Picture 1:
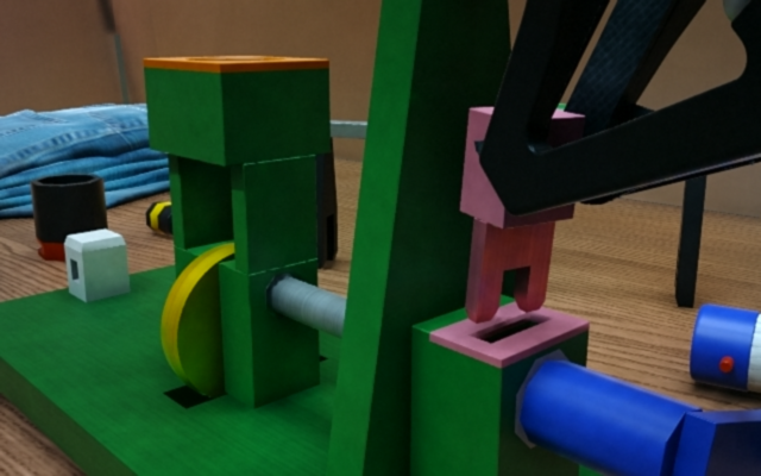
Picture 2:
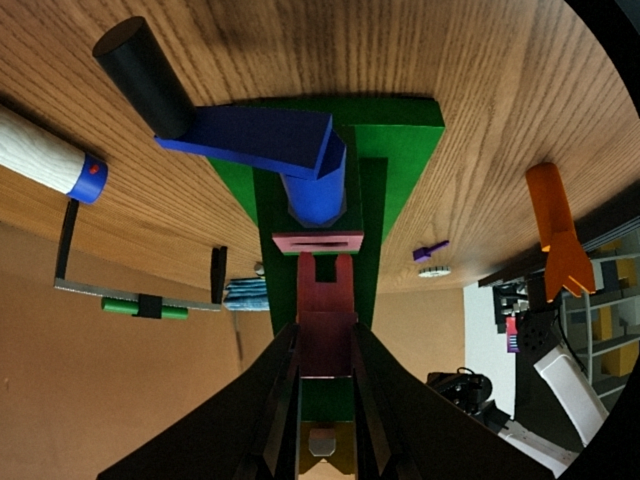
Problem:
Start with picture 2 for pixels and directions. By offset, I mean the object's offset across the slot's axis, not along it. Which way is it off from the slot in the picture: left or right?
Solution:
Right
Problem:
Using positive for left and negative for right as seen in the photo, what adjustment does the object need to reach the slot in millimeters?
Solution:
+2.2 mm
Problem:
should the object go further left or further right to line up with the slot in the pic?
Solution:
further left
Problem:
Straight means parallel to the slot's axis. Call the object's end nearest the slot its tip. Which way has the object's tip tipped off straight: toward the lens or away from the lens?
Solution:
Away from the lens, by 5°.
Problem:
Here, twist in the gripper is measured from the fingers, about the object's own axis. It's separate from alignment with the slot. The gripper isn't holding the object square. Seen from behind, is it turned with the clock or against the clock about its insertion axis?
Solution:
It's turned with the clock.
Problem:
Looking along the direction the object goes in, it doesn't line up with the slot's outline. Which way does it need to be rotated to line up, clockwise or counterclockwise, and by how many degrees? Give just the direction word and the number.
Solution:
counterclockwise 10
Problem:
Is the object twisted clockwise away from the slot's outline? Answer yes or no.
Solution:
Yes
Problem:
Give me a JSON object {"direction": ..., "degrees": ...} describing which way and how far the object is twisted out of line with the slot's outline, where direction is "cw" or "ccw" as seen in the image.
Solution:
{"direction": "cw", "degrees": 10}
